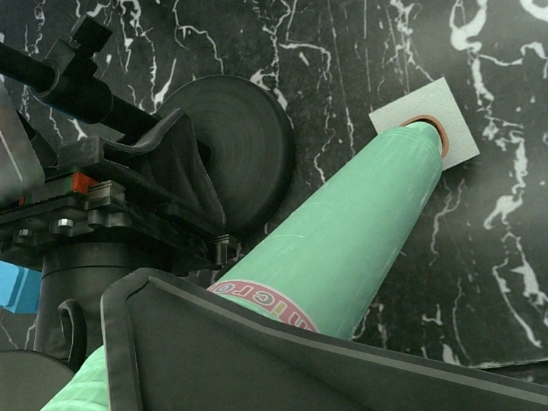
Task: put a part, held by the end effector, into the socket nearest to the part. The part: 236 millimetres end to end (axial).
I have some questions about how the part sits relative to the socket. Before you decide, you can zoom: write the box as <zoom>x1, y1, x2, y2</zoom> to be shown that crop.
<zoom>400, 70, 520, 190</zoom>
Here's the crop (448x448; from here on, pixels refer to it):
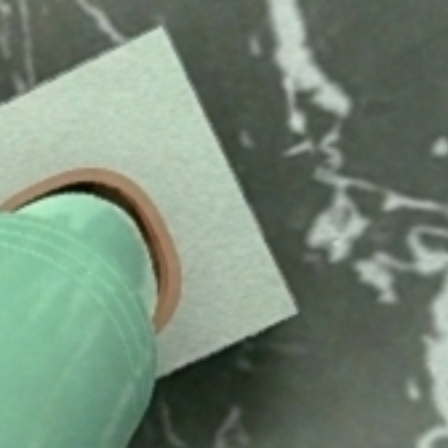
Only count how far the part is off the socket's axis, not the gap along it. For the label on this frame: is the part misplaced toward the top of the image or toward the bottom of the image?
Top
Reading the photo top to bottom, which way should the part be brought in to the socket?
Toward the bottom
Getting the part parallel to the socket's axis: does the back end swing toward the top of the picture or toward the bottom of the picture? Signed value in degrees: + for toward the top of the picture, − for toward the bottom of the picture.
+14.9
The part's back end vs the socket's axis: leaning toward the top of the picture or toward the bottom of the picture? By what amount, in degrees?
14.9° down
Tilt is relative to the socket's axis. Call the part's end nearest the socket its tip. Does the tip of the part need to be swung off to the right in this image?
No.
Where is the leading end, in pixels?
[83, 259]
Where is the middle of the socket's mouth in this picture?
[76, 271]
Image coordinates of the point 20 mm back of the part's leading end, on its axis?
[45, 307]
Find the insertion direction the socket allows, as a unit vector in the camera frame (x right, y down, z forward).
[0.21, -0.14, 0.97]
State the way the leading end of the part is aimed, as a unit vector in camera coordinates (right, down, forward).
[0.44, -0.38, 0.81]
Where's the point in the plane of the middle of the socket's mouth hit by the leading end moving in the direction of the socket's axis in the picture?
[78, 256]
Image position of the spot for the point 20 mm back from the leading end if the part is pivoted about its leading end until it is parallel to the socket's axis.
[91, 263]
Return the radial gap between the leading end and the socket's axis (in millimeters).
1.9
